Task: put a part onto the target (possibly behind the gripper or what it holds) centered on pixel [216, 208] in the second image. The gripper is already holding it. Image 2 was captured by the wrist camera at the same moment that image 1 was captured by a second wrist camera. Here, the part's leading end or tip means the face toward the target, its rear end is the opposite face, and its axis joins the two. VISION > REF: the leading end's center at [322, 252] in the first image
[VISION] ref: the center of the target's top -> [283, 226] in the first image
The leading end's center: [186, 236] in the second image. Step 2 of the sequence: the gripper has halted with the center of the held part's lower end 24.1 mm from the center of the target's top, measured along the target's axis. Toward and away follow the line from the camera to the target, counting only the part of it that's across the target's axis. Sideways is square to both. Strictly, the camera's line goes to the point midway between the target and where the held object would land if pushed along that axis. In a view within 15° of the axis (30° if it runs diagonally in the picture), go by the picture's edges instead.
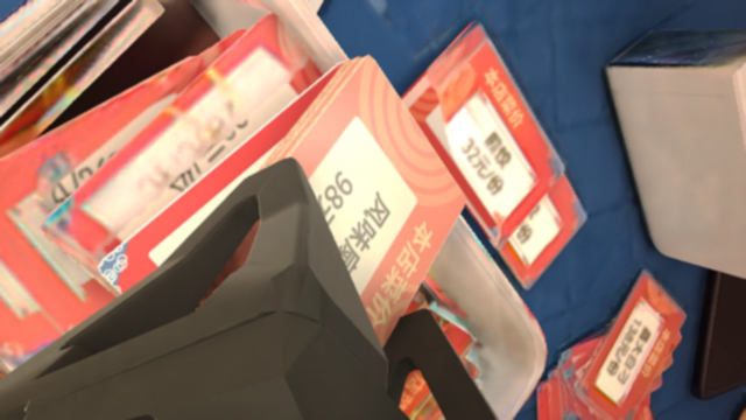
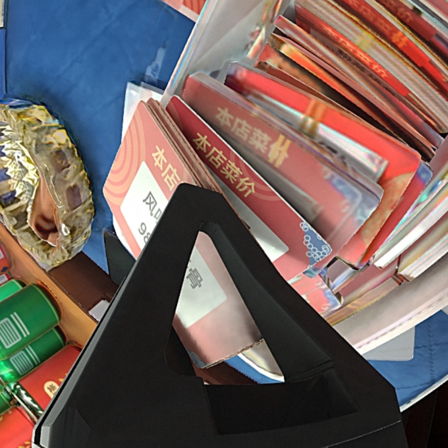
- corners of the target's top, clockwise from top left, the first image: [91, 267], [345, 55], [431, 196], [222, 396]
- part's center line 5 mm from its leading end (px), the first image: [334, 253]
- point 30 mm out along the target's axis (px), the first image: [332, 254]
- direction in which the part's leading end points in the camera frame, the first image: [-0.70, 0.02, 0.71]
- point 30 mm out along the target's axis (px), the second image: [174, 245]
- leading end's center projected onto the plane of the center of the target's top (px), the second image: [219, 208]
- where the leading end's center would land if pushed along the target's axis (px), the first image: [284, 231]

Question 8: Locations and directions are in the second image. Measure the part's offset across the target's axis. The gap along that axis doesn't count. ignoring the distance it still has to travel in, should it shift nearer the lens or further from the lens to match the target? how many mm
further from the lens, 1 mm

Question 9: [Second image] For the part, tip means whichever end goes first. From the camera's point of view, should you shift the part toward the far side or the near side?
The far side

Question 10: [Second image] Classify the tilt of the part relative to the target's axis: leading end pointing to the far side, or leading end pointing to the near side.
near side

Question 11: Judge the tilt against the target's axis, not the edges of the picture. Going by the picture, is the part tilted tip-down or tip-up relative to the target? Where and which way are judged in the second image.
tip-down

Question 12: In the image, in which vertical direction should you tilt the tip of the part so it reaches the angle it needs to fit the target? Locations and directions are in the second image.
Up

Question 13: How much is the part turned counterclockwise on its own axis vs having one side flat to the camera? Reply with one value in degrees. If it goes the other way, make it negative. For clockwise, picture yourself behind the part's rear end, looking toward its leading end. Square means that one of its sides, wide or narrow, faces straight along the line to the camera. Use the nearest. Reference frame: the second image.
21

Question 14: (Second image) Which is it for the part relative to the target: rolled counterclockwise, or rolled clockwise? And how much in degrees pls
counterclockwise, 3°

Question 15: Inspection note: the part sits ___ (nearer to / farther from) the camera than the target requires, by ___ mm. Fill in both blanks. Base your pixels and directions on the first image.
Farther from, 1 mm

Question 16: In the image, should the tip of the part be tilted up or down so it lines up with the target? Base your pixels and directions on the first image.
up

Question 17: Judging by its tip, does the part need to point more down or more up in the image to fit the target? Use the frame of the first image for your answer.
up
